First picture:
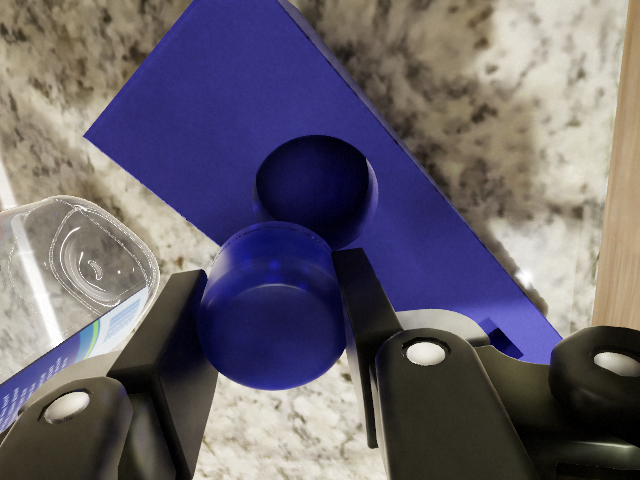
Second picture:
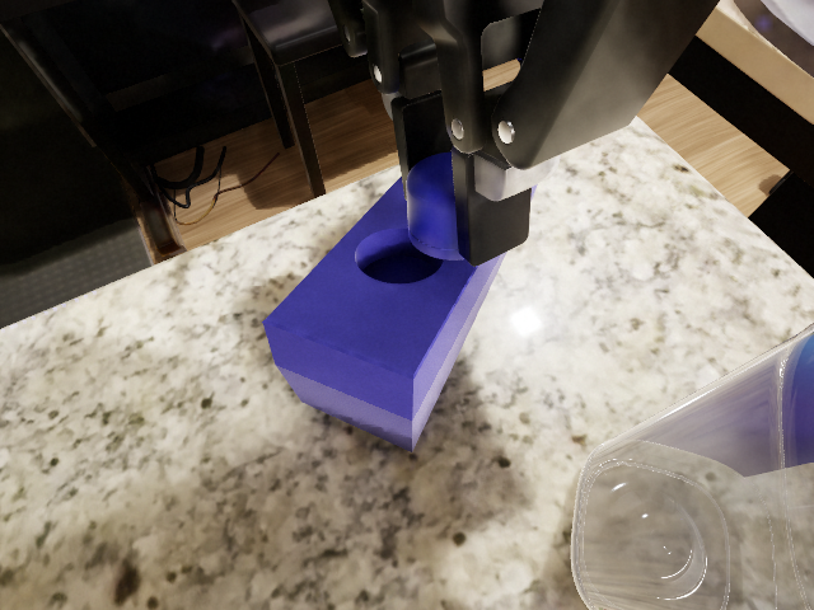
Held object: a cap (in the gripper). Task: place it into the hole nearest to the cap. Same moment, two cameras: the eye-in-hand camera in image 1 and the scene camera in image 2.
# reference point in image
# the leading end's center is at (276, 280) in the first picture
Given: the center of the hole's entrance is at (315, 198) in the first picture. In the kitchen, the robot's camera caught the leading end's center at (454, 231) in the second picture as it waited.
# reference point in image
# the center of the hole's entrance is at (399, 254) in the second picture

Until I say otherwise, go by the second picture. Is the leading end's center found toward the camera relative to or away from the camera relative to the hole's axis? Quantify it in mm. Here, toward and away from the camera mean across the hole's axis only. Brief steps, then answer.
The second picture: leading end at (454, 231), hole at (399, 254)
The first picture: leading end at (276, 280), hole at (315, 198)
Let g be the gap along the axis, d the offset away from the second picture's camera, and s the offset to the right in the second picture
s ≈ 18.5 mm
In the second picture it looks 7.4 mm out along the axis: 0.78 g + 0.62 d - 0.04 s = 7.4
In the first picture it looks -12.5 mm across the axis (right is positive): 0.83 d - 0.55 s = -12.5
Solving: g = 12.7 mm, d = -2.8 mm
Answer: 2.8 mm toward
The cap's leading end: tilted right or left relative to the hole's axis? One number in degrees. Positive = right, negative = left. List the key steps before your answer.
Leading end at (454, 231)
10 mm back along its center line: (454, 205)
If it were straight, that would be at (456, 205)
The difference has a component of 2.1 px left
At about 3.15 px/mm, that's 2.1 / 3.15 = 0.7 mm
Its tail end leans asin(0.7 / 10) = 4° that way, so its leading end points right
Answer: 4
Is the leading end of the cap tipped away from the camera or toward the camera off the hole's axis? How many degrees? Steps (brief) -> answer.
Leading end at (454, 231)
10 mm back along its center line: (454, 205)
If it were straight, that would be at (456, 205)
The difference has a component of 0.1 px toward the camera
At about 1.73 px/mm, that's 0.1 / 1.73 = 0.1 mm
Its tail end leans asin(0.1 / 10) = 1° that way, so its leading end points away from the camera
Answer: 1° away
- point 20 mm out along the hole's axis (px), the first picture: (321, 233)
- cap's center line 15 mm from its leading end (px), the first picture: (275, 316)
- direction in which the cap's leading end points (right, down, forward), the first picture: [-0.09, -0.39, 0.92]
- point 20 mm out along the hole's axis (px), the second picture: (399, 206)
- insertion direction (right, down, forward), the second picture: [-0.01, 0.71, 0.70]
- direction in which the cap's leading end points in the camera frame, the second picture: [0.06, 0.71, 0.70]
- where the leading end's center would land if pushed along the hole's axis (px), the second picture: (451, 260)
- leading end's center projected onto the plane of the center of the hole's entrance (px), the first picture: (277, 255)
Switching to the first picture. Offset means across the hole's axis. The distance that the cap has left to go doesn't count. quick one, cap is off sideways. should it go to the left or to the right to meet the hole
to the right
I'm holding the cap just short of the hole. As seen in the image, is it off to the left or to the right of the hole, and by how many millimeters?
To the left, 10.4 mm
